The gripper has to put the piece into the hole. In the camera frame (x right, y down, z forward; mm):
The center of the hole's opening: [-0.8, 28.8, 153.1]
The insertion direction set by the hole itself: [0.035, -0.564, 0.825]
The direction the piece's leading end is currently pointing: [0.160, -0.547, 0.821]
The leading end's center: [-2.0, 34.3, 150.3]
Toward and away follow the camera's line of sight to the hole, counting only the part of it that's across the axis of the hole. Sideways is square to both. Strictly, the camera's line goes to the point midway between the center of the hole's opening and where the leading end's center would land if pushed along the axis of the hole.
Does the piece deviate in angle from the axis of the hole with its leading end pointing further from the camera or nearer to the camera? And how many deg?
0°
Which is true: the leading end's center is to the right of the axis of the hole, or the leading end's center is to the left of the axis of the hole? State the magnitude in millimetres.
Left, 0.9 mm
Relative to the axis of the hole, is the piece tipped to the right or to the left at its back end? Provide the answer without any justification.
Left
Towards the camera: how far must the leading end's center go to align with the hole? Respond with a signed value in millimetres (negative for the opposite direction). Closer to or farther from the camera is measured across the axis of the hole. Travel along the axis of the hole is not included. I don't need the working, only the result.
3.0
